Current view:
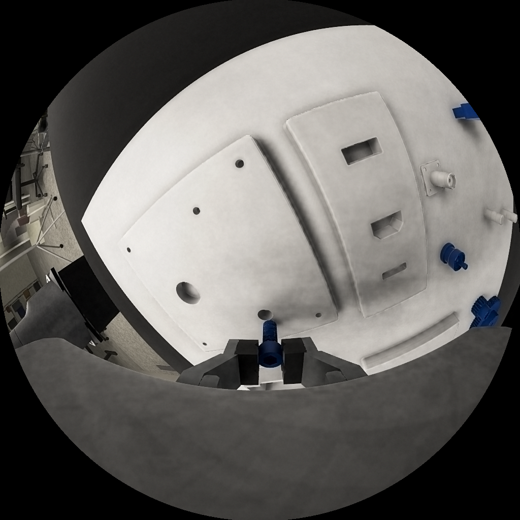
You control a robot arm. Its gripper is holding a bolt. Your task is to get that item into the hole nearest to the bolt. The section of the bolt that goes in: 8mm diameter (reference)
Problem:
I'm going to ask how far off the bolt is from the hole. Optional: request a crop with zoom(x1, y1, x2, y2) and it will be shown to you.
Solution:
zoom(220, 290, 320, 390)
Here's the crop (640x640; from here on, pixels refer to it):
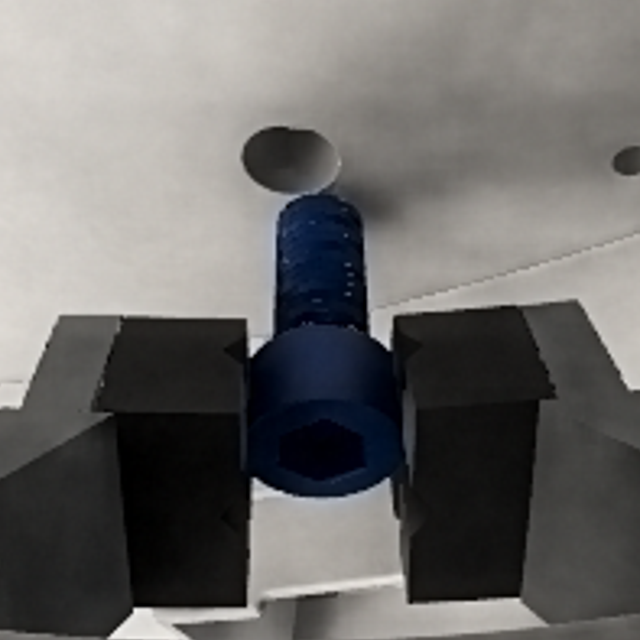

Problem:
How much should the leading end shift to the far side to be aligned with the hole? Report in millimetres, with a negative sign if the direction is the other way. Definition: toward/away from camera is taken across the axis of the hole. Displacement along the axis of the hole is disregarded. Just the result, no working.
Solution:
-5.1

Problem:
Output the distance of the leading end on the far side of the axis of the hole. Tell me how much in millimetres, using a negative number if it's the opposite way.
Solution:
5.1

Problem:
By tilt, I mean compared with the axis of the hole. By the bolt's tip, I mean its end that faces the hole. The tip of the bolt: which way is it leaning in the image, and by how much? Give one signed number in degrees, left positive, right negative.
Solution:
5°

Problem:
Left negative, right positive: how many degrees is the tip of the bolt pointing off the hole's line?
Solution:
-5°

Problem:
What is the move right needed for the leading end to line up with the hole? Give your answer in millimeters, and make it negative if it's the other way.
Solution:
-3.5

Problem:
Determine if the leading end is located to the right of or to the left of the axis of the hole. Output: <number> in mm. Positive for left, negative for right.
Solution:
-3.5

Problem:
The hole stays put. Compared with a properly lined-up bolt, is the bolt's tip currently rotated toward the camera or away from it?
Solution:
The tip is rotated 9° away from the camera.
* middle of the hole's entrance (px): (290, 161)
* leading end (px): (319, 223)
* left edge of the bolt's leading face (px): (276, 219)
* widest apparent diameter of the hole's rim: 96 px
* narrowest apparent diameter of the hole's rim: 67 px
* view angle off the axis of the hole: 44 degrees
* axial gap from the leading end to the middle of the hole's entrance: 2.6 mm
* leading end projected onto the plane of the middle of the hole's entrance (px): (322, 203)
